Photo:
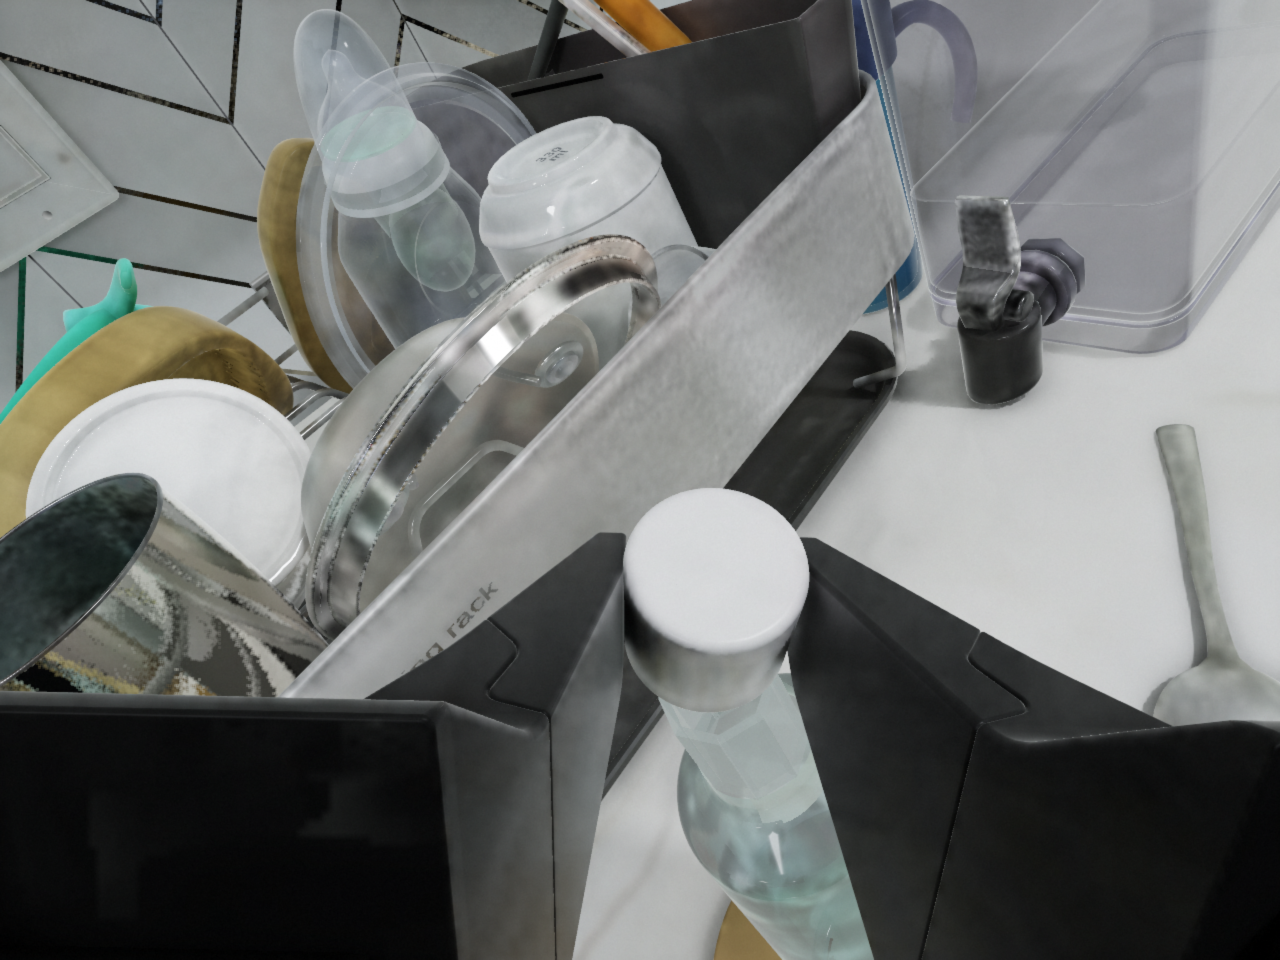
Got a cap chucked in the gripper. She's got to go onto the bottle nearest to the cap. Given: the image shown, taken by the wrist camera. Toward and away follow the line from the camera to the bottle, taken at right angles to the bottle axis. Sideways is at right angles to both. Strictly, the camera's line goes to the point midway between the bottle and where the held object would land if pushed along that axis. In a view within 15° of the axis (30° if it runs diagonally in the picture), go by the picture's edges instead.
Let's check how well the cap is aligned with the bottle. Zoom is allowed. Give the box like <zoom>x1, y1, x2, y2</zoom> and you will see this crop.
<zoom>560, 500, 900, 840</zoom>
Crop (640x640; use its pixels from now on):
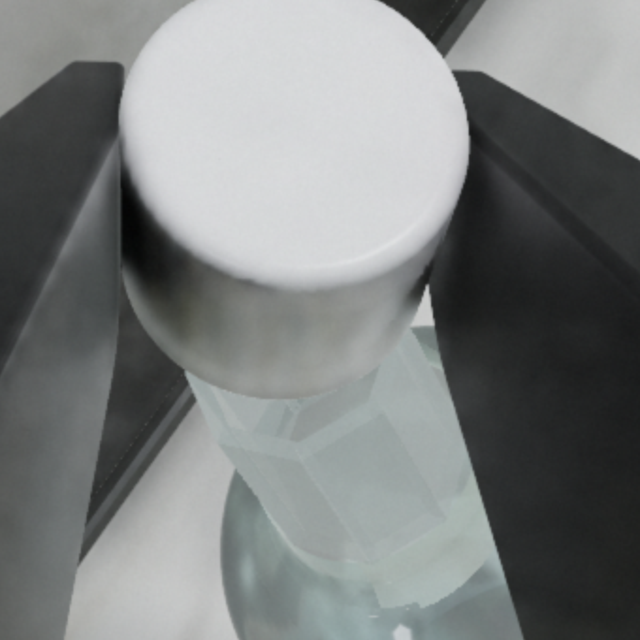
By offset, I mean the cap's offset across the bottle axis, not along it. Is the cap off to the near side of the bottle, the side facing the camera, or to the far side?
far
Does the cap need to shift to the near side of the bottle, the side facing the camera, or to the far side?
near
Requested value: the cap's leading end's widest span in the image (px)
307 px
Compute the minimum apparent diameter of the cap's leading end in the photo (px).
282 px
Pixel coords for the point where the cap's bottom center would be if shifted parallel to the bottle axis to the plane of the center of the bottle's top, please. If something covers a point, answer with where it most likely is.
(301, 298)
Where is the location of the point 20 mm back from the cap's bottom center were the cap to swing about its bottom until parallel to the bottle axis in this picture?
(171, 82)
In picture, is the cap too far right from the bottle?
Yes
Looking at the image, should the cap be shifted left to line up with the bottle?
Yes
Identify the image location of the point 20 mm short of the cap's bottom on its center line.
(293, 124)
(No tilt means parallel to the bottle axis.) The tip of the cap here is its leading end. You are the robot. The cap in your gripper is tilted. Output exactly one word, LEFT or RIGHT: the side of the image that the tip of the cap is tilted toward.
LEFT
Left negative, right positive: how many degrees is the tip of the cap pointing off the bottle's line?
-15°
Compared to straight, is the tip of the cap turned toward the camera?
No
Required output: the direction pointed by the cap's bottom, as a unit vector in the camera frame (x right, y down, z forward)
[0.00, 0.57, 0.82]
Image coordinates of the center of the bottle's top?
(295, 350)
